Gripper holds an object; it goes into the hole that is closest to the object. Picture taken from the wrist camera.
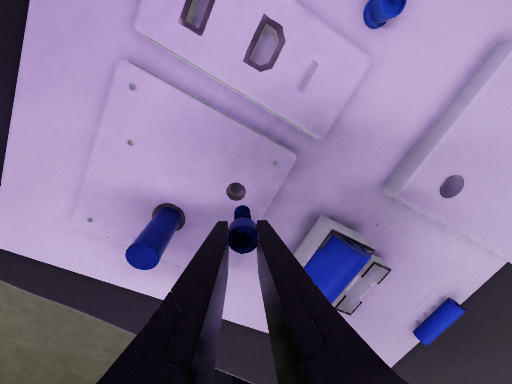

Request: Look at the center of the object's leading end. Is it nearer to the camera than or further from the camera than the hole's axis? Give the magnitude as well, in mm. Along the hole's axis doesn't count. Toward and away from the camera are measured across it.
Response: 0.3 mm nearer
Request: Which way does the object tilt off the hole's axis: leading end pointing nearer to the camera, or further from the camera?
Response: further
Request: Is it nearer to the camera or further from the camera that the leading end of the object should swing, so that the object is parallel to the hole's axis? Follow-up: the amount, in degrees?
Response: 3.0° nearer
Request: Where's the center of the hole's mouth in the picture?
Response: (236, 191)
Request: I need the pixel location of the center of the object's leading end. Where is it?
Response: (242, 212)
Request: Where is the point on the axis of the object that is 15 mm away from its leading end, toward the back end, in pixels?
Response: (242, 225)
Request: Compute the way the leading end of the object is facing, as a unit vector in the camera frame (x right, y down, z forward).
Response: [-0.06, -0.31, 0.95]
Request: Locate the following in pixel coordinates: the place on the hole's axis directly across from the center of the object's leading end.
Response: (234, 212)
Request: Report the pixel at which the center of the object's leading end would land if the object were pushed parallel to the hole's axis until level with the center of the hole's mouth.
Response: (241, 191)
